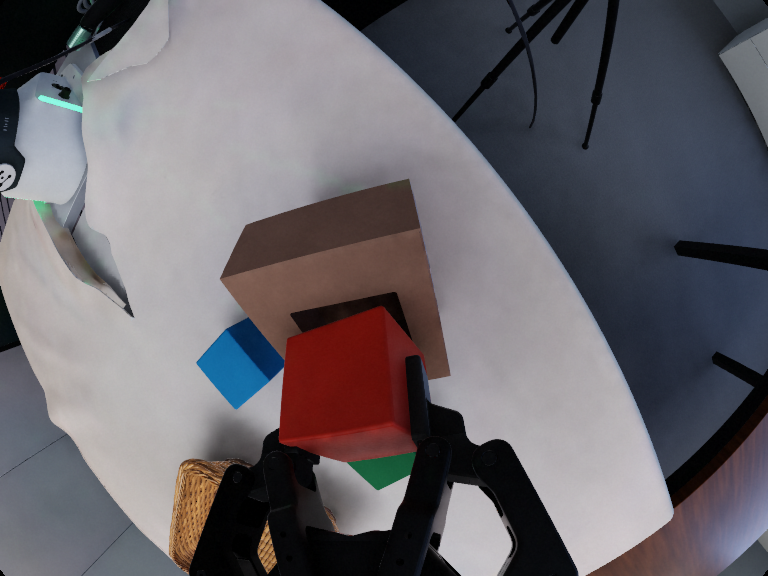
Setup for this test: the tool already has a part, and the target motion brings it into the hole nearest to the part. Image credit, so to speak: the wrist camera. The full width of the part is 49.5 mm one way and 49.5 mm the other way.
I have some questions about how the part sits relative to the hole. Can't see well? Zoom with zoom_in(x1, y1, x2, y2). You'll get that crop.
zoom_in(240, 230, 530, 520)
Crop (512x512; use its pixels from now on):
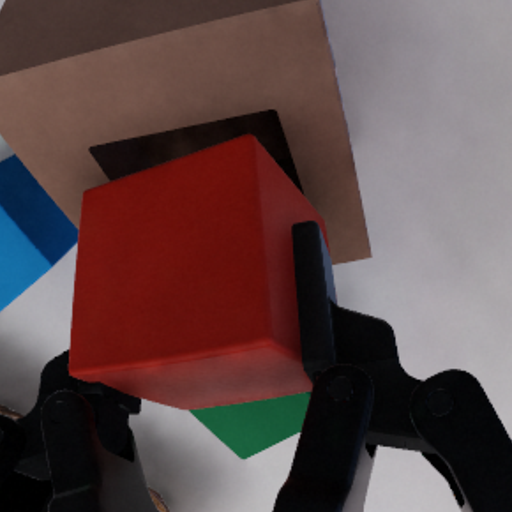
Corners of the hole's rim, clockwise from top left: [86, 147], [275, 108], [312, 221], [157, 246]
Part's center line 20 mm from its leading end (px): [212, 273]
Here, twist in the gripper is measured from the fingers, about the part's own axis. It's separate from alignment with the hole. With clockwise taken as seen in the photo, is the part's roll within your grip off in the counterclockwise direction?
Yes
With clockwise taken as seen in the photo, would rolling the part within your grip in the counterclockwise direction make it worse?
Yes
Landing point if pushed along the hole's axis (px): [209, 188]
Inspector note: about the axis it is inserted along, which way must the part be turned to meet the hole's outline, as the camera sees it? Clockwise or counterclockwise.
clockwise
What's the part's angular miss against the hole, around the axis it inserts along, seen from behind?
11.5 degrees counterclockwise
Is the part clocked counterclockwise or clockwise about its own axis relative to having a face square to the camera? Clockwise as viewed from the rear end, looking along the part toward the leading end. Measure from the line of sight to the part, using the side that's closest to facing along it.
Counterclockwise
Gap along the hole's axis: 6 mm
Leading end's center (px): [209, 206]
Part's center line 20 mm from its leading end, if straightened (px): [208, 270]
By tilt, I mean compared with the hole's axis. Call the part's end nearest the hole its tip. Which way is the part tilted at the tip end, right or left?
Left
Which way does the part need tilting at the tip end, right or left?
Right
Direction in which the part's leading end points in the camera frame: [-0.07, -0.76, 0.65]
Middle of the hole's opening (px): [207, 188]
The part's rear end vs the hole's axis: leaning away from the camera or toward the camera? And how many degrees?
5.1 degrees away
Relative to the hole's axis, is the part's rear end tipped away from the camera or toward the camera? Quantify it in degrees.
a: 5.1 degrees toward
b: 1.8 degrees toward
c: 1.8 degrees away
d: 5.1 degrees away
d
